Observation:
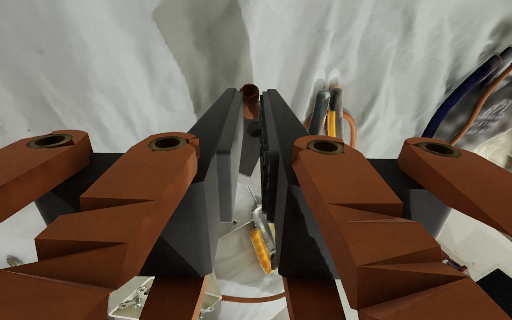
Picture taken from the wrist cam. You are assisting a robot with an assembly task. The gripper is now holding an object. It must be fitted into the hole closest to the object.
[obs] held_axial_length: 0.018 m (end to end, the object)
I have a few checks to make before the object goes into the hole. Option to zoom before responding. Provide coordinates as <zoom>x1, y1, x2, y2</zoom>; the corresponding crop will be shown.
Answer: <zoom>210, 60, 310, 160</zoom>
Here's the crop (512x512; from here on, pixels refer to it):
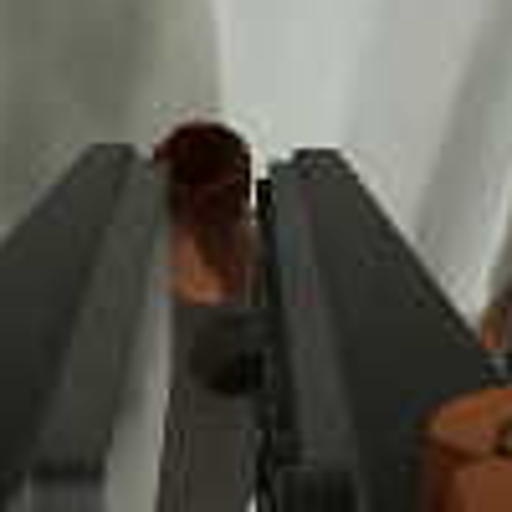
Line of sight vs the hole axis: 30 deg

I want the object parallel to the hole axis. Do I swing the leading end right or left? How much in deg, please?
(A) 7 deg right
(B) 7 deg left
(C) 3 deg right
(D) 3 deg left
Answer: A
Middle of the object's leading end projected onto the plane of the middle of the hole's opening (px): (254, 375)
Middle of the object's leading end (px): (216, 271)

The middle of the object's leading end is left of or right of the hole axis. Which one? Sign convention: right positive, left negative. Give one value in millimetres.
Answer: 0.9

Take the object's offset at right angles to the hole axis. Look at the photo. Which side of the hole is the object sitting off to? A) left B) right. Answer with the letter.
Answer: B
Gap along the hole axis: 22.0 mm
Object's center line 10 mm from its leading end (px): (208, 210)
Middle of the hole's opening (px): (237, 352)

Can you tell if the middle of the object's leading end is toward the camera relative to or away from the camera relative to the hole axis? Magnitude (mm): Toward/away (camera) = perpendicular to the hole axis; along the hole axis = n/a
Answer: Toward, 3.5 mm

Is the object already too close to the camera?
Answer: Yes
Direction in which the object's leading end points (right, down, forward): [0.06, 0.36, 0.93]
